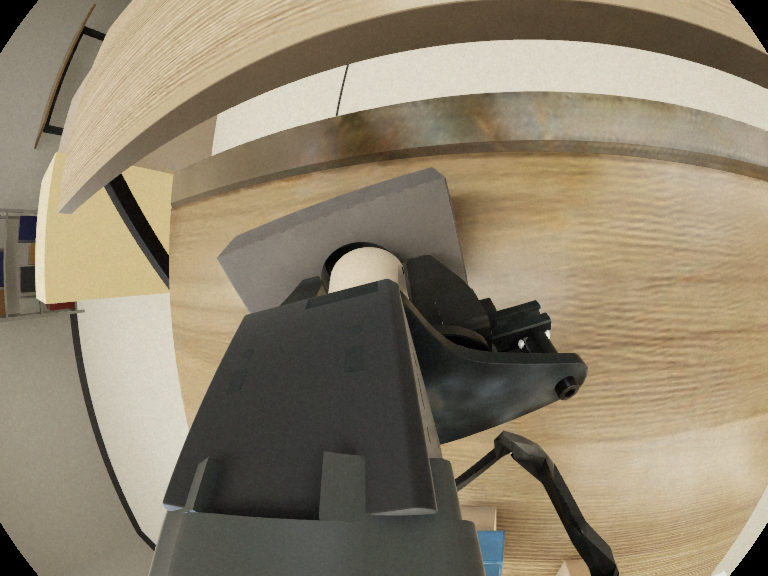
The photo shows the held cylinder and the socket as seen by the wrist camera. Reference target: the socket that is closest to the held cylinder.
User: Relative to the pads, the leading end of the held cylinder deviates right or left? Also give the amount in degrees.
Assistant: Can't tell exactly from this view: probably between 59° left and 15° right. I'd look again from closer, or from another side.
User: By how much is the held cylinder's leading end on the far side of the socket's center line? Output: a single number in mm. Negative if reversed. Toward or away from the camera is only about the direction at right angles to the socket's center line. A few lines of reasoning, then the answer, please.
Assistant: Leading end at (368, 280), socket at (361, 278)
Gap along the axis ≈ 1.9 mm
Pushed straight in, it lands at (367, 277)
Its miss has a component of 0.3 px closer to the camera
Scale that way ≈ 2.12 px/mm
Offset = 0.3 / 2.12 = 0.1 mm
Answer: -0.1
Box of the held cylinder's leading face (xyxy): [330, 246, 405, 310]
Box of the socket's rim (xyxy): [321, 242, 401, 310]
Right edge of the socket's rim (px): (401, 277)
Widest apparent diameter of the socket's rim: 80 px
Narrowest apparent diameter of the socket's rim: 68 px
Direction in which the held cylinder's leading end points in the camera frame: [-0.07, -0.53, 0.84]
